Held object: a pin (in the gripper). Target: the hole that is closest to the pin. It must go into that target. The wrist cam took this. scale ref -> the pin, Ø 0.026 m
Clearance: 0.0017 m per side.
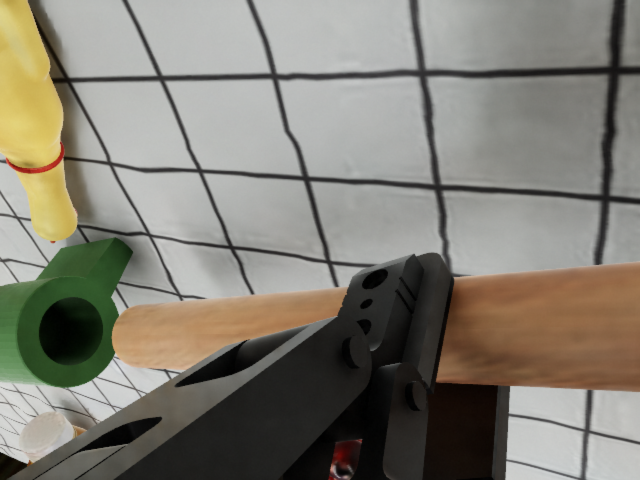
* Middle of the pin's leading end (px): (140, 335)
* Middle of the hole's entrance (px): (72, 330)
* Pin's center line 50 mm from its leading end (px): (208, 334)
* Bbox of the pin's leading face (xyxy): [110, 304, 167, 367]
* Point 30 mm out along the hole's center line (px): (111, 329)
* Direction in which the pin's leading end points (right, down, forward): [-0.71, 0.12, 0.70]
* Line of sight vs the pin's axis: 28°
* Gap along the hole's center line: 31 mm
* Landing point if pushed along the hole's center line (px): (99, 336)
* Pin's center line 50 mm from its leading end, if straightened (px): (220, 334)

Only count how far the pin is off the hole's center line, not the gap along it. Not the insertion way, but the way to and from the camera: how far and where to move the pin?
13 mm closer to the camera

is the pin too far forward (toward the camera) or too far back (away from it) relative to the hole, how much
too far back, 13 mm

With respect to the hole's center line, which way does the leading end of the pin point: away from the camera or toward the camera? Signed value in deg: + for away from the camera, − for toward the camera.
6

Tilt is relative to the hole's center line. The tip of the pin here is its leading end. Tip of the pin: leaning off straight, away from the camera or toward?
Away

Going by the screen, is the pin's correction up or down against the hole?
The correction is up on the screen.
